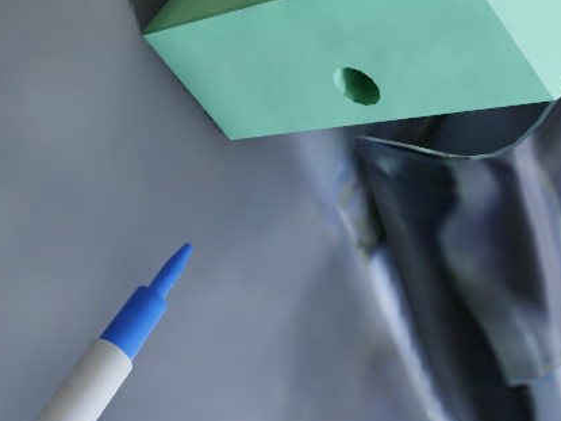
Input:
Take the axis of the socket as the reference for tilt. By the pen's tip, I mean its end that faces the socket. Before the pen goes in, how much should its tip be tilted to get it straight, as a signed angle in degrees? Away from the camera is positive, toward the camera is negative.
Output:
-9°
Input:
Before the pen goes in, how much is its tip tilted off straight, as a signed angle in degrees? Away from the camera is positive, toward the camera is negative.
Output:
+9°
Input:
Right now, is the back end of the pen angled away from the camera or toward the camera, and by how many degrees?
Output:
Toward the camera, 9 degrees
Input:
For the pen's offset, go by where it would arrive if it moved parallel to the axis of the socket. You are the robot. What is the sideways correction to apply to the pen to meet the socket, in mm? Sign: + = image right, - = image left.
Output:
+6 mm
